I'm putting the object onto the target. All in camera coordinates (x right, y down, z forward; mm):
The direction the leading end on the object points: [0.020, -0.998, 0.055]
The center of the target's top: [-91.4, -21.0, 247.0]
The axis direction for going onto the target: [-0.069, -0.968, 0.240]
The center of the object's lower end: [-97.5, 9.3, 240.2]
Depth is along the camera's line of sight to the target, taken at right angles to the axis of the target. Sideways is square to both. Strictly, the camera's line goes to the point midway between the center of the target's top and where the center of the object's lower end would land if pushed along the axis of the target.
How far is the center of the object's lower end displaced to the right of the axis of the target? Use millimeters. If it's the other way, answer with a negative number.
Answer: -7.4
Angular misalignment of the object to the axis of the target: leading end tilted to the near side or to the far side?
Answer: Near side
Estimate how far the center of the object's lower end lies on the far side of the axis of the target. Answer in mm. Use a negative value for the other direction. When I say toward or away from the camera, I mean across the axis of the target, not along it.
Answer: 3.5
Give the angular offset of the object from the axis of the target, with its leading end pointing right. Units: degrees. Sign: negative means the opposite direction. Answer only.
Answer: 1
